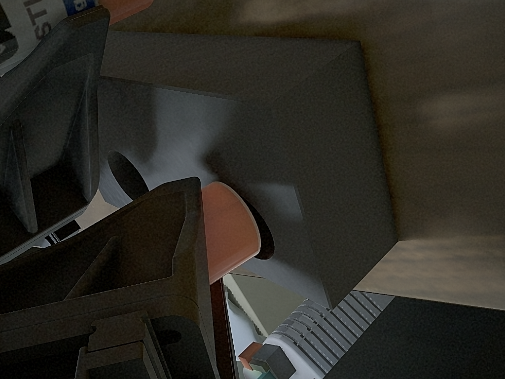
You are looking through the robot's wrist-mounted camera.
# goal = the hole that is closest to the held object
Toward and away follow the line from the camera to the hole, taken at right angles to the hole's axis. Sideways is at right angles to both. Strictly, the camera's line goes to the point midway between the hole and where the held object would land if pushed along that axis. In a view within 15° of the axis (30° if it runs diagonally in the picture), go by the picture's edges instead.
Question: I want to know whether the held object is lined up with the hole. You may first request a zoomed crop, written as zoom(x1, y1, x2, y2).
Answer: zoom(150, 140, 330, 320)
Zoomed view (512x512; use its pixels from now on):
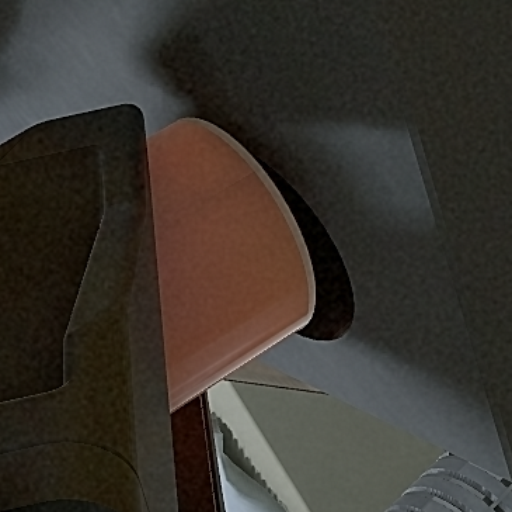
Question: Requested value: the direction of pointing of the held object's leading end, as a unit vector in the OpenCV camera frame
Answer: [0.76, -0.45, 0.47]
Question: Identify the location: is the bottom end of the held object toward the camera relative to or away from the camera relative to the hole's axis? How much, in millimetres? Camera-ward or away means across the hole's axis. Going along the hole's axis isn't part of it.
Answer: Toward, 2 mm
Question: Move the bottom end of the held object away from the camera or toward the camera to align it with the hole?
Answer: Away
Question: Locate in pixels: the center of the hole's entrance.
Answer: [262, 240]
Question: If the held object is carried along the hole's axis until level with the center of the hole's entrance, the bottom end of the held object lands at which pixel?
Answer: [249, 215]
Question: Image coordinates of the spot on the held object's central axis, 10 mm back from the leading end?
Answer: [167, 268]
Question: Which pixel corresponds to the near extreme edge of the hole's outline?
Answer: [307, 204]
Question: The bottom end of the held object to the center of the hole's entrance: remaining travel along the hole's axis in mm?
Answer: 2 mm
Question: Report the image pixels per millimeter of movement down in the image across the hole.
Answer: 8.7
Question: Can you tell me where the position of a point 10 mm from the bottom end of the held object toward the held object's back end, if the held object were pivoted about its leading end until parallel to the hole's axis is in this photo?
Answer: [174, 276]
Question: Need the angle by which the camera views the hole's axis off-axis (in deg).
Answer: 64°
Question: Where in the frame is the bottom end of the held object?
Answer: [238, 225]
